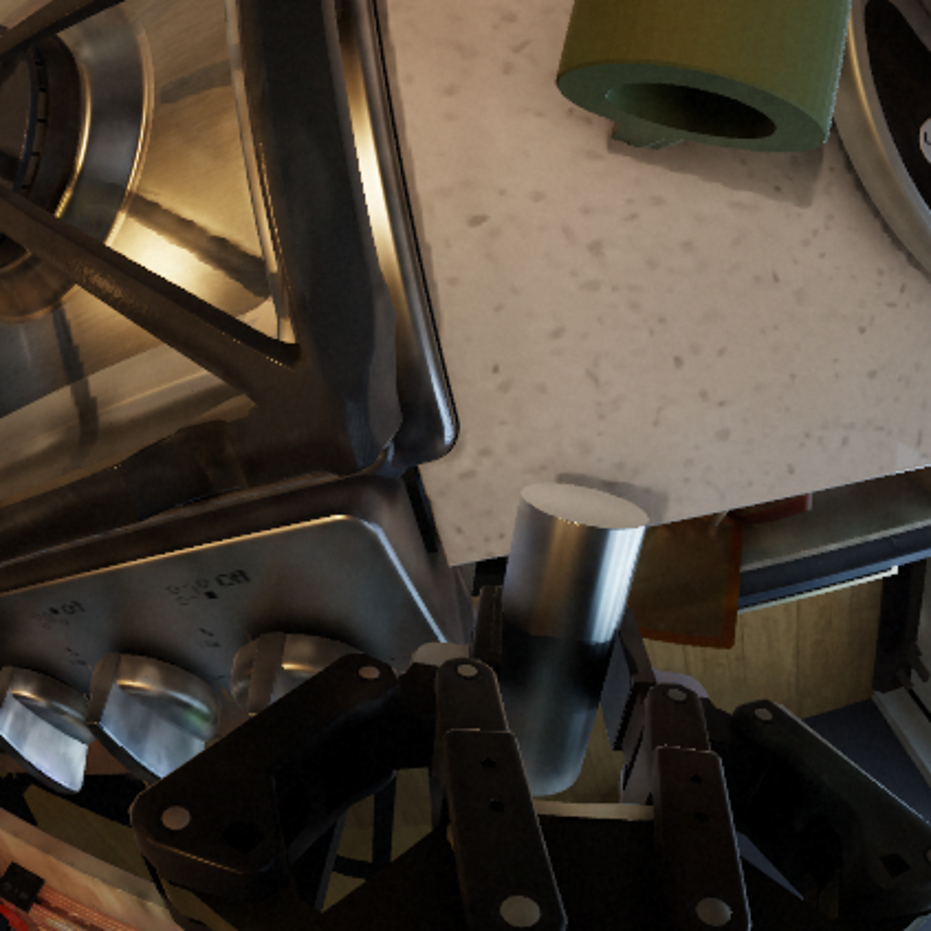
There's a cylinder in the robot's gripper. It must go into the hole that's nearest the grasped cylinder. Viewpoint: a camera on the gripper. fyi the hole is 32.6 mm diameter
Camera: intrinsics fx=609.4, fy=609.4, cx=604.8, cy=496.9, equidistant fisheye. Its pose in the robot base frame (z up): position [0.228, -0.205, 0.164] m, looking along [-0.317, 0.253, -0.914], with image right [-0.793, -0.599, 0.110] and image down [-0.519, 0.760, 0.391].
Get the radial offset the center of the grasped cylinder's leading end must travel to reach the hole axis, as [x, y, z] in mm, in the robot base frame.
[-2.3, -1.1, 15.3]
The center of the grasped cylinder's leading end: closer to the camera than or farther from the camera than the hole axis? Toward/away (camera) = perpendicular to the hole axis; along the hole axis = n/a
Farther
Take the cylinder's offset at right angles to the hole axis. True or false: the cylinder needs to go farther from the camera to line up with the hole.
False
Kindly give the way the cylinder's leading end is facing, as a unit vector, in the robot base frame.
[0.39, -0.91, -0.10]
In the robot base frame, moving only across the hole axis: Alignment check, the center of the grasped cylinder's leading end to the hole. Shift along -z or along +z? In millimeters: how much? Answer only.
+z, 15.3 mm
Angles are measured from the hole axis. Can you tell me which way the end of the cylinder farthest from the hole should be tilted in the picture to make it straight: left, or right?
Right
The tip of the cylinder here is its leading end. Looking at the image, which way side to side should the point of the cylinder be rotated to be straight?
Left
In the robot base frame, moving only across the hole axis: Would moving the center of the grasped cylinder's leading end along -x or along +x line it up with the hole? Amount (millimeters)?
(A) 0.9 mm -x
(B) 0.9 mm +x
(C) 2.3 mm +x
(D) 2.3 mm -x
D
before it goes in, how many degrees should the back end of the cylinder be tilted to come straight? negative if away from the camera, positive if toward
-6°
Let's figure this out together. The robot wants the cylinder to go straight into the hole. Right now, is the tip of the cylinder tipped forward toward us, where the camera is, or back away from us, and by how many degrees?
Back away from us, 6 degrees.
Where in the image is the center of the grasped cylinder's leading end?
(585, 503)
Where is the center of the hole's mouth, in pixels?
(691, 112)
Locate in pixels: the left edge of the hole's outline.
(606, 96)
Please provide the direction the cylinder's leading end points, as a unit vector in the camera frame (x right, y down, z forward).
[0.22, -0.94, -0.26]
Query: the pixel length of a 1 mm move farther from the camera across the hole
1.3
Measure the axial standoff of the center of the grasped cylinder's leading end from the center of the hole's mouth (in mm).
88.3 mm
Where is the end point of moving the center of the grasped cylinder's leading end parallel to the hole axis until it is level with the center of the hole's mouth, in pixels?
(662, 124)
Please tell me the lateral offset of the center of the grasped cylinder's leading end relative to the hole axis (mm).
15.5 mm
